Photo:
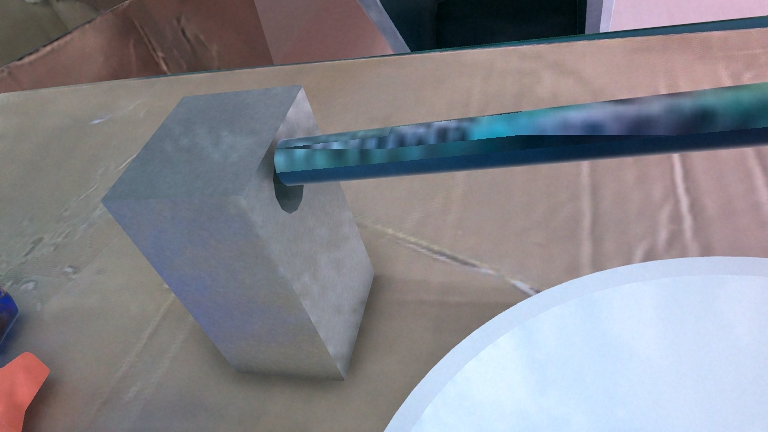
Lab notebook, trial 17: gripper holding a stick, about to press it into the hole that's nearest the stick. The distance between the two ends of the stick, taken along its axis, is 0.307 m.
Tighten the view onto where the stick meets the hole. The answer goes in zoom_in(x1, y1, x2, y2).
zoom_in(170, 70, 460, 360)
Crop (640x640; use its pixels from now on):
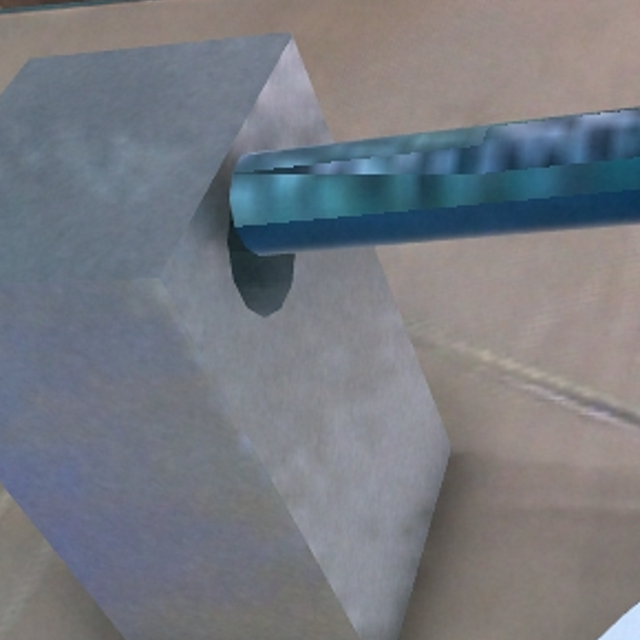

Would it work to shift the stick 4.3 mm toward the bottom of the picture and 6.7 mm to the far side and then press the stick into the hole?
Not yet. Tilt the stick's back end 2 deg toward the bottom of the picture, pivoting on its leading end. Then make that move, and guide it straight in.

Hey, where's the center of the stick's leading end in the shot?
(256, 204)

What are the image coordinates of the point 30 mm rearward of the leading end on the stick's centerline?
(544, 175)

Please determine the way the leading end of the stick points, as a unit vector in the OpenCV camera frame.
[-0.94, 0.06, 0.33]

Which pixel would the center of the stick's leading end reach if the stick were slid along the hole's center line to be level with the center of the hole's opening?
(229, 205)

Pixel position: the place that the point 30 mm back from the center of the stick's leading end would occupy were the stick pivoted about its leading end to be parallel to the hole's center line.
(546, 188)
